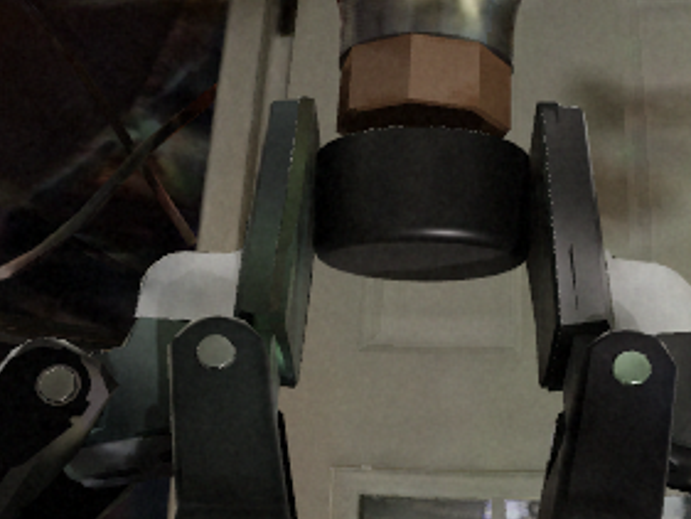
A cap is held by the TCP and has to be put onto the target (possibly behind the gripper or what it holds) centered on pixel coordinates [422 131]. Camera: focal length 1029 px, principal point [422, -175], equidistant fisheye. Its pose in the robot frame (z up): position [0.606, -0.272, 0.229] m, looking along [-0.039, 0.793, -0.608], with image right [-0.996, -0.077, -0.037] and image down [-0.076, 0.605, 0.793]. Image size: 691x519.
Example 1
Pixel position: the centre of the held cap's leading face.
[422, 160]
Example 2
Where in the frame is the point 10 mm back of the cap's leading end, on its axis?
[421, 226]
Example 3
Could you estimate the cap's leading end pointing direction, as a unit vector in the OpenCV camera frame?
[0.02, -0.80, 0.60]
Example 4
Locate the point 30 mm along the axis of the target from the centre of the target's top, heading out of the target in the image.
[414, 334]
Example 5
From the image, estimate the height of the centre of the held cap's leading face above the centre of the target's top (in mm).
4
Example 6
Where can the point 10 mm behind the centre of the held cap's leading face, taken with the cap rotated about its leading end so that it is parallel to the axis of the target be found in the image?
[420, 226]
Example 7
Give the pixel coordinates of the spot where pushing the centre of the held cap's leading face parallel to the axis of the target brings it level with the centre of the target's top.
[423, 137]
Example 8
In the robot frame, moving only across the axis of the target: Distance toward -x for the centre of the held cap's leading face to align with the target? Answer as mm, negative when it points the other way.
0
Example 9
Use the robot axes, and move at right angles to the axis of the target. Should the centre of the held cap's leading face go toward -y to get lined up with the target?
yes
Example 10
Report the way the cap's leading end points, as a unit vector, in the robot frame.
[0.02, -0.01, -1.00]
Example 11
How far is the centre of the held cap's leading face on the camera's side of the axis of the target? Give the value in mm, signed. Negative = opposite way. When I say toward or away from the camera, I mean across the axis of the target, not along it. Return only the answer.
-3
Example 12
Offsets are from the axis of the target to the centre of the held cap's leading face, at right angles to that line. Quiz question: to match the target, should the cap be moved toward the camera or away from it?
Toward it
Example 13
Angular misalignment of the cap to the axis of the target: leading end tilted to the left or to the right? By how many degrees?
1° left
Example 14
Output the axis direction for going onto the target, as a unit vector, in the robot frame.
[0.00, 0.00, -1.00]
